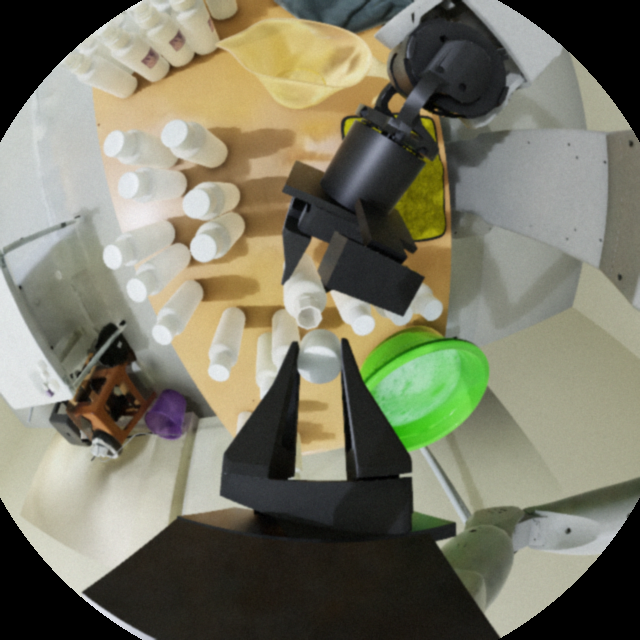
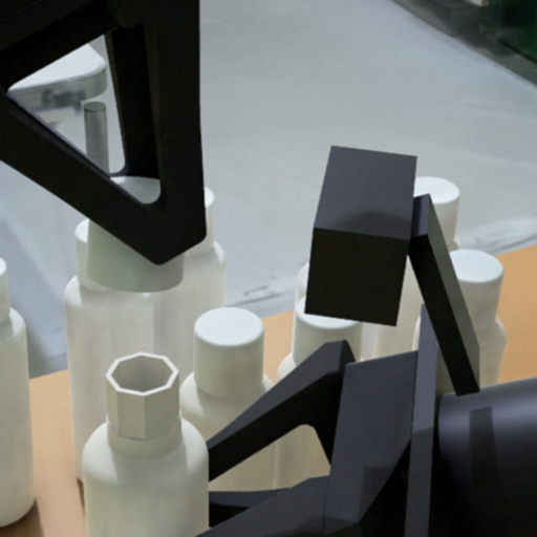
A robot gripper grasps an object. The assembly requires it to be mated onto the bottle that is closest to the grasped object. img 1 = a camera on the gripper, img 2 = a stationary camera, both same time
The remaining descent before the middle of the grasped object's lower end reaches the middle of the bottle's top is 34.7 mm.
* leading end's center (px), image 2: (134, 275)
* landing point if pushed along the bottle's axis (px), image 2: (137, 382)
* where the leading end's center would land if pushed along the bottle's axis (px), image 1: (313, 319)

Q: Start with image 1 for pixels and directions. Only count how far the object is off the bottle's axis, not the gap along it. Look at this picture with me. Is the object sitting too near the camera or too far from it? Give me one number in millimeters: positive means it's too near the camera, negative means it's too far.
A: -3 mm

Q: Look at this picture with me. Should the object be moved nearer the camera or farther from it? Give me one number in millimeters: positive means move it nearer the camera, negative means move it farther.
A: +3 mm
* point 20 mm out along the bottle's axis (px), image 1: (312, 332)
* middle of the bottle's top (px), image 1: (309, 317)
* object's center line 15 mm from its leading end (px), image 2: (138, 219)
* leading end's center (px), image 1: (320, 347)
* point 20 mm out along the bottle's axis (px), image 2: (140, 313)

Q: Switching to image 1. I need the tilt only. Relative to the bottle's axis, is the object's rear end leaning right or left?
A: left

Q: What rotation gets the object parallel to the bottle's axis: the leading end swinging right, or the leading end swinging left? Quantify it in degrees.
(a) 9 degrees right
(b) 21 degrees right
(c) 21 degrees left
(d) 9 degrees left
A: d

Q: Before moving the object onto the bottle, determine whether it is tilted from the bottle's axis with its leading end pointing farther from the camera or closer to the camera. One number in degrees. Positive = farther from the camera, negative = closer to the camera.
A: 10
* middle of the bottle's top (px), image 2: (142, 373)

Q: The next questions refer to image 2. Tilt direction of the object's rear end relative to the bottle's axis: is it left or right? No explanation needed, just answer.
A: right

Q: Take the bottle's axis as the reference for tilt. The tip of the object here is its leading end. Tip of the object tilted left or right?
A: Left
